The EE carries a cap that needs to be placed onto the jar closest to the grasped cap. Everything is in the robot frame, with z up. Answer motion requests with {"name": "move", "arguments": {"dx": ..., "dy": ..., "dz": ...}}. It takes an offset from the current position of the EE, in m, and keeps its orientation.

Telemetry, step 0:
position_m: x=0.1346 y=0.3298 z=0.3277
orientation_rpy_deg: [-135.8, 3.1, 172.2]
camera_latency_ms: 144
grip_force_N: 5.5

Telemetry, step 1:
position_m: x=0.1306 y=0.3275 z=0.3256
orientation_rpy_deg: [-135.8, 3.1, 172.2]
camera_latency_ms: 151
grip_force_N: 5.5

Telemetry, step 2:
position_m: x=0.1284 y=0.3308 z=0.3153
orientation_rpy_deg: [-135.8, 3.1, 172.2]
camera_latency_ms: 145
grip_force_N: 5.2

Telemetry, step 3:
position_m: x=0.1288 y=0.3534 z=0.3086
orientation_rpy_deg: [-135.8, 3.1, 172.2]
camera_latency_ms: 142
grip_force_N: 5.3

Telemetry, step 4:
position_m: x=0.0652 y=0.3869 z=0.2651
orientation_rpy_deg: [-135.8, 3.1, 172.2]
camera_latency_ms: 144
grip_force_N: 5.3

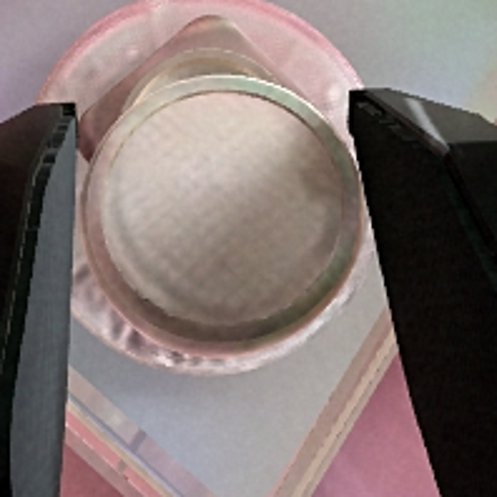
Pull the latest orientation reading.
[-135.8, 3.1, 172.2]
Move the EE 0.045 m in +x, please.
{"name": "move", "arguments": {"dx": 0.0450, "dy": 0.0000, "dz": 0.0000}}
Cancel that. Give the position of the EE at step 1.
x=0.1306 y=0.3275 z=0.3256
